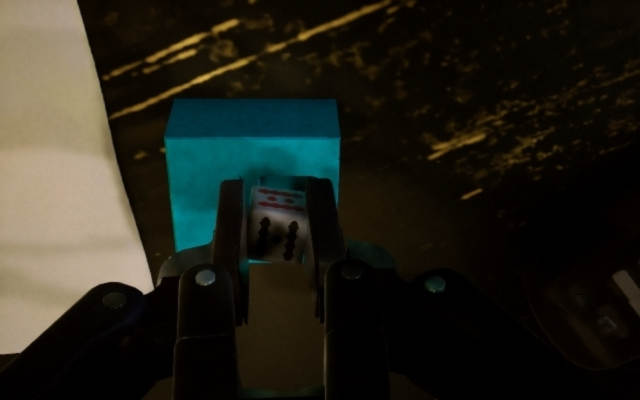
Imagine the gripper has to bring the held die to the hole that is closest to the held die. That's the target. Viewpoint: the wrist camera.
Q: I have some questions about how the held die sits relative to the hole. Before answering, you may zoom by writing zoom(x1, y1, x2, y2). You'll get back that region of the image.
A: zoom(190, 110, 340, 260)
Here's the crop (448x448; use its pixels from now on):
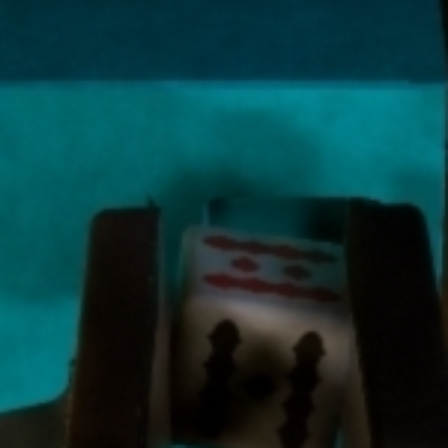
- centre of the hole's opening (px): (295, 274)
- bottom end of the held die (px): (256, 303)
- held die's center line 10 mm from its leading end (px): (257, 355)
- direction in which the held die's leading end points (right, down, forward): [-0.06, -0.47, 0.88]
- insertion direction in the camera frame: [-0.04, -0.56, 0.83]
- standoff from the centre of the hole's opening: 8.3 mm
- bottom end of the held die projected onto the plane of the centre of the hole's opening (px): (257, 254)
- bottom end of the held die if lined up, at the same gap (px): (295, 322)

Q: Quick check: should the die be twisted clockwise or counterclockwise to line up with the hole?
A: counterclockwise

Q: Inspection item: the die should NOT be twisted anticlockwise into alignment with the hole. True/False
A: False

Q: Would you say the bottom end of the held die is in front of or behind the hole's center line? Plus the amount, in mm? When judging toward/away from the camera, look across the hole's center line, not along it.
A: in front, 2.2 mm

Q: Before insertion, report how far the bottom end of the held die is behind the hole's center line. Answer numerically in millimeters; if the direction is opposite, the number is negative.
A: -2.2

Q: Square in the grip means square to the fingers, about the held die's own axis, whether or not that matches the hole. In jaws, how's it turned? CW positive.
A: +11°

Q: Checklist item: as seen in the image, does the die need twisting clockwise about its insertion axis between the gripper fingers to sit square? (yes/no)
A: No

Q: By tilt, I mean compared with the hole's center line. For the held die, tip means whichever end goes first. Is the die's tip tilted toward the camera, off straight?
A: No.

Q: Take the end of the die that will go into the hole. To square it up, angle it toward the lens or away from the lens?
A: Toward the lens

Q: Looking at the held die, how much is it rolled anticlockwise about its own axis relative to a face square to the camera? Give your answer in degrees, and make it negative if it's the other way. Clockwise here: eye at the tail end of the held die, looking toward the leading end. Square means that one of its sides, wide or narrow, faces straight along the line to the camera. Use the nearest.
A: -10

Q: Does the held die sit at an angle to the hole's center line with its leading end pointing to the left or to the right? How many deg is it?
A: left, 1 degree
